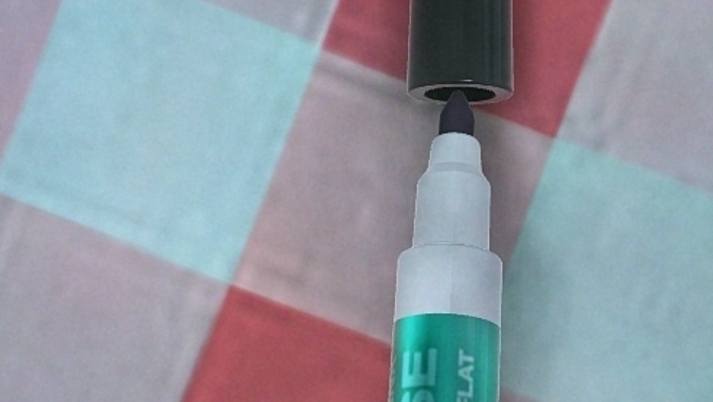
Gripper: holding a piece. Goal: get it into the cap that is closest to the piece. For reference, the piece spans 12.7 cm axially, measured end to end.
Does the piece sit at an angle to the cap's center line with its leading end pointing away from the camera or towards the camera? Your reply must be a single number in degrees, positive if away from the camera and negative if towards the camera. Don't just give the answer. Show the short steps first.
If it were straight, the piece would be seen about 78° from end-on
It's seen about 62° from end-on
Its rear end leans 78 - 62 = 16° towards the camera, so its leading end points away from the camera
Final answer: +16
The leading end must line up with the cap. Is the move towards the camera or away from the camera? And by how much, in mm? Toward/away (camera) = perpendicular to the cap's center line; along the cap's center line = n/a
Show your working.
Leading end at (458, 92), cap at (459, 94)
Gap along the axis ≈ 1.1 mm
Pushed straight in, it lands at (458, 84)
Its miss has a component of 10.1 px towards the camera
Scale that way ≈ 1.42 px/mm
Offset = 10.1 / 1.42 = 7.1 mm
Final answer: Away, 7.1 mm
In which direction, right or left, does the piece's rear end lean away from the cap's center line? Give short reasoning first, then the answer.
Leading end at (458, 92)
30 mm back along its center line: (449, 285)
If it were straight, that would be at (455, 295)
The difference has a component of 5.9 px left
At about 6.99 px/mm, that's 5.9 / 6.99 = 0.8 mm
Its rear end leans asin(0.8 / 30) = 2° that way, so its leading end points right
Final answer: Left
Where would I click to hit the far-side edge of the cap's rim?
(459, 101)
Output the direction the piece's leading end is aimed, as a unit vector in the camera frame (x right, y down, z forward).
[0.05, -0.95, 0.30]
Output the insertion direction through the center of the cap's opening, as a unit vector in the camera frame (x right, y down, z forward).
[0.02, -1.00, 0.03]
